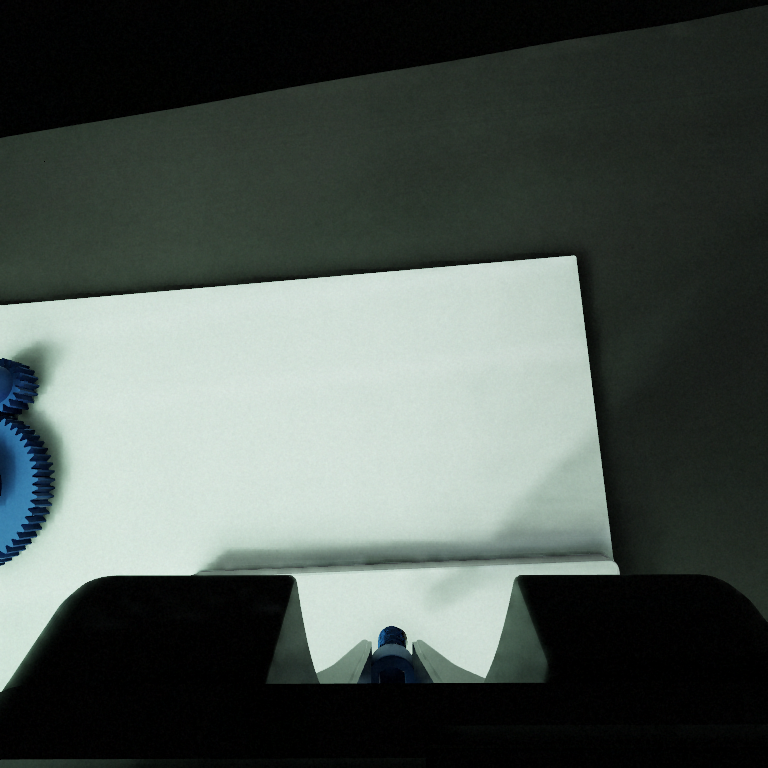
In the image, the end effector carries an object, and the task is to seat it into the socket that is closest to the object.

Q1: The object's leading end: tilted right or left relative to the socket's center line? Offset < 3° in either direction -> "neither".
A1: left
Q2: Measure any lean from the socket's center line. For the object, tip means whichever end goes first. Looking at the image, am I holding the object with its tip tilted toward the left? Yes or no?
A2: Yes
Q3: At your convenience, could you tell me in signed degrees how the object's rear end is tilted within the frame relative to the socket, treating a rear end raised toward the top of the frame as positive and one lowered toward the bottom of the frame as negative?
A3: -5.3°
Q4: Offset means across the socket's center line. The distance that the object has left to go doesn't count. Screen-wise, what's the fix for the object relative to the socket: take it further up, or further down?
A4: Take it further down on the screen.
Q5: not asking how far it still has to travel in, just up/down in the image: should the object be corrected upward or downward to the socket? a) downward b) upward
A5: a
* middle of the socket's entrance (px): (393, 641)
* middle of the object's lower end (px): (391, 639)
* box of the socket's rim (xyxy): [380, 626, 407, 655]
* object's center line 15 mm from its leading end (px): (391, 659)
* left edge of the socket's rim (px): (380, 640)
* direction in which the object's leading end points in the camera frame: [0.02, 0.09, 1.00]
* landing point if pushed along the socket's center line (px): (395, 626)
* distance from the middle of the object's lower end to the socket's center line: 4.7 mm
